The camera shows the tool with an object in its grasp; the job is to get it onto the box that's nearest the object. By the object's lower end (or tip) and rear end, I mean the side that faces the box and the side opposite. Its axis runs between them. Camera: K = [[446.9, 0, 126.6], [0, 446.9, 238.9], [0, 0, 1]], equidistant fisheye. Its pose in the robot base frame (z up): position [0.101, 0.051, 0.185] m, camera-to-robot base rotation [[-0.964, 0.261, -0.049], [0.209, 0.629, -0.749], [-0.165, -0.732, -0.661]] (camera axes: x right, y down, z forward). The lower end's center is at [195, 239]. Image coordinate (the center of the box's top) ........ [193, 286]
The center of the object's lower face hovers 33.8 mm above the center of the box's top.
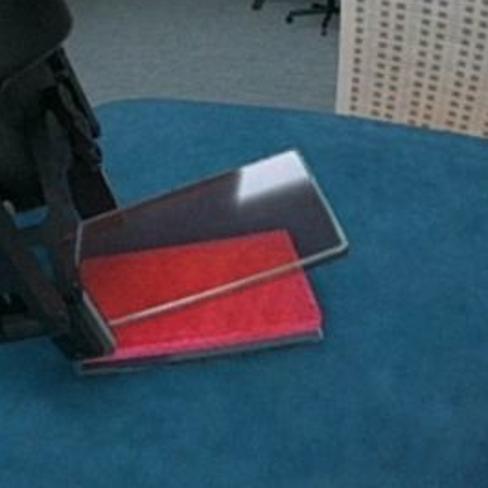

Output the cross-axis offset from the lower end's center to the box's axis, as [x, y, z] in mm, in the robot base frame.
[3.0, -1.4, 0.0]
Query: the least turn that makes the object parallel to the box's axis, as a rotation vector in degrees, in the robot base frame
[-5, -15, 0]
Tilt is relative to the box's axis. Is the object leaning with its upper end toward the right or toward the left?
Its upper end is leaning toward the left.
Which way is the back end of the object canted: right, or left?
It's canted left.
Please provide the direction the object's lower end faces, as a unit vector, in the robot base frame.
[-0.27, 0.08, -0.96]
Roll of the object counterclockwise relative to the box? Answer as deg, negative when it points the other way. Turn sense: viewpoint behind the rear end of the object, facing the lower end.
-1.3
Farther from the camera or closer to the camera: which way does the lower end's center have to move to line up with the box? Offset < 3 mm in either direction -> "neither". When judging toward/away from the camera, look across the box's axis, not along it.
neither
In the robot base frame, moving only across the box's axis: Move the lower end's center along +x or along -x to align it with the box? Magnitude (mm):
3 mm +x
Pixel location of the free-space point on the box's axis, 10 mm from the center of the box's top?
[192, 273]
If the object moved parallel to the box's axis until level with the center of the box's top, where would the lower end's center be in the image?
[199, 287]
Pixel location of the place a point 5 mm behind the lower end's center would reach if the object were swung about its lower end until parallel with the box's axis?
[195, 231]
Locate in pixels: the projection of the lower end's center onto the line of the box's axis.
[188, 238]
